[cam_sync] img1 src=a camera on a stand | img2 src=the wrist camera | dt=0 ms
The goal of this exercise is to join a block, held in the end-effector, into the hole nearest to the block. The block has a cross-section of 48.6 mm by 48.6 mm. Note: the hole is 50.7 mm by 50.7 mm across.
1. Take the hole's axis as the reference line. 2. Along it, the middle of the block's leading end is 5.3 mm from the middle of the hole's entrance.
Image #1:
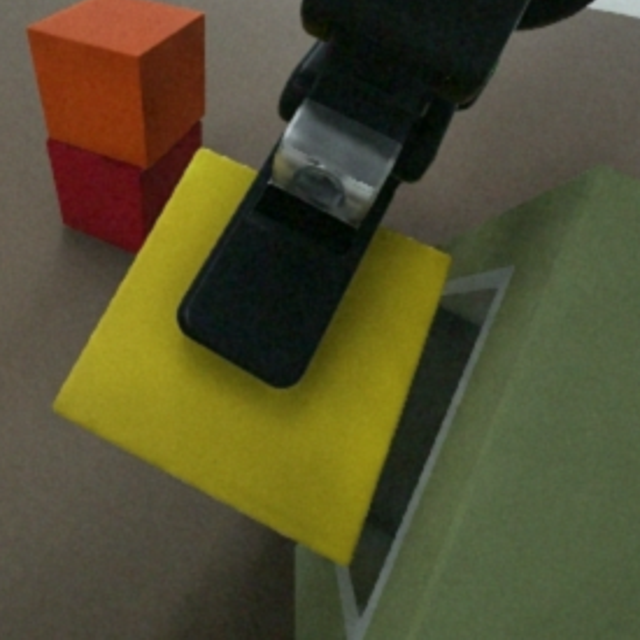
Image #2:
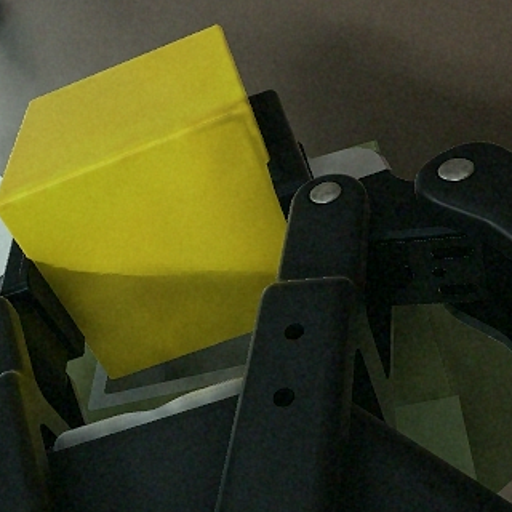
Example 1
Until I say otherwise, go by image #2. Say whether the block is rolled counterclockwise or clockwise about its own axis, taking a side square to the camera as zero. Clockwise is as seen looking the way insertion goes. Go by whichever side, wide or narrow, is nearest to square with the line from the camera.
clockwise
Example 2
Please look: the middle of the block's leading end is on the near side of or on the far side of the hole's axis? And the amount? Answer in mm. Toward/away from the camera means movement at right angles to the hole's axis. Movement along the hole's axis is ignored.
near side, 0.5 mm
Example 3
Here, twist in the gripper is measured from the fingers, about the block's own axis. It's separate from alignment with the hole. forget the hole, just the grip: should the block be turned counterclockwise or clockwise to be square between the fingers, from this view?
clockwise
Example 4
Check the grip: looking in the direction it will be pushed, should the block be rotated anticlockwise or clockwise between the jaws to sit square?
It should be rotated clockwise between the jaws.
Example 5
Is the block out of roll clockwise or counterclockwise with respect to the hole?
counterclockwise
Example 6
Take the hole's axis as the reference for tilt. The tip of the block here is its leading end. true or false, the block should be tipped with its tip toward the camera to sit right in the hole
false
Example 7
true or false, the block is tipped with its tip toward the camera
true
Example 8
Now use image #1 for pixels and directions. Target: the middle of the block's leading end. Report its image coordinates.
[376, 398]
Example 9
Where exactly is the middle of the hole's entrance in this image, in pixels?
[401, 414]
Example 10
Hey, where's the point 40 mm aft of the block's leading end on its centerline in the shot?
[193, 309]
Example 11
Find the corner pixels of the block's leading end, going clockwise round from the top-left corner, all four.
[391, 303], [456, 256], [349, 571], [315, 507]
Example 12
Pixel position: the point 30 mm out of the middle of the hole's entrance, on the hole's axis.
[262, 338]
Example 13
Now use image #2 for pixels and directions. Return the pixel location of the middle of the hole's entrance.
[211, 291]
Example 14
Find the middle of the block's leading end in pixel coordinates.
[205, 276]
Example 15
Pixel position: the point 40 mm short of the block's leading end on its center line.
[137, 137]
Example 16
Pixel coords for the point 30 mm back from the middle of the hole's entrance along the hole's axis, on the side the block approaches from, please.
[163, 198]
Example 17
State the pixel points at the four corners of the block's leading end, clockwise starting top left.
[116, 253], [281, 191], [325, 308], [110, 382]
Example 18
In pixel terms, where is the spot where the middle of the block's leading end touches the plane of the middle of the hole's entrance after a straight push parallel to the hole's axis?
[213, 291]
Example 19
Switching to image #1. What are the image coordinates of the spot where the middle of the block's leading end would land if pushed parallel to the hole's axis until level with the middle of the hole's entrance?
[401, 411]
